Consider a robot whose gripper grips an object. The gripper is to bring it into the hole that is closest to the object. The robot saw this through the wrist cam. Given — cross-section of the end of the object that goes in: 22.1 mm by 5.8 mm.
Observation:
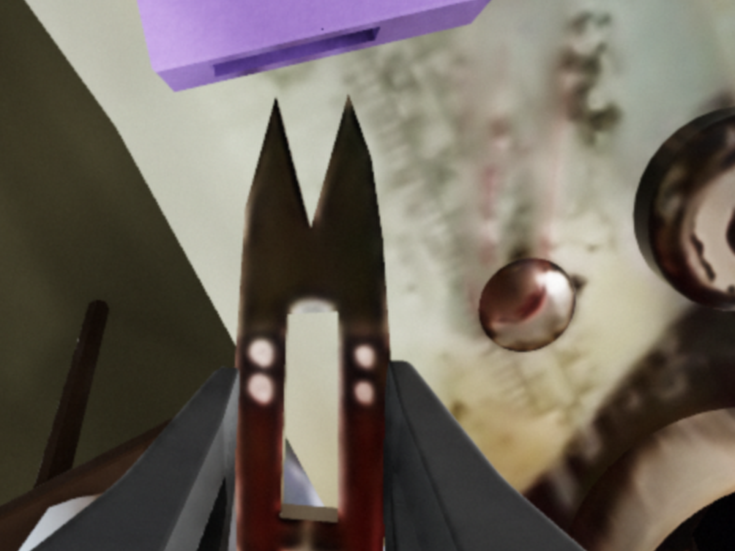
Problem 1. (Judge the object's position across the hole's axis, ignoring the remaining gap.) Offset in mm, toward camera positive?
-12.1 mm
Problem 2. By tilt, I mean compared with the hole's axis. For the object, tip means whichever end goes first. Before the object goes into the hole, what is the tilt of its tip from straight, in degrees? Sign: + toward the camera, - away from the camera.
-2°
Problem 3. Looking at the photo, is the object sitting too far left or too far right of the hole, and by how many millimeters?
Too far right, 1.0 mm
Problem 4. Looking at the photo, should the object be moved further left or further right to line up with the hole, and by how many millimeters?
Further left, 1.0 mm
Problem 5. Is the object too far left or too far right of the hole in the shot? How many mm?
Right, 1.0 mm
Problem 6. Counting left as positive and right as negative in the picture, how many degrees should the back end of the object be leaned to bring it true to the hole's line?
-14°
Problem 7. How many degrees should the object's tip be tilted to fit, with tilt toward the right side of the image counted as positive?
-14°
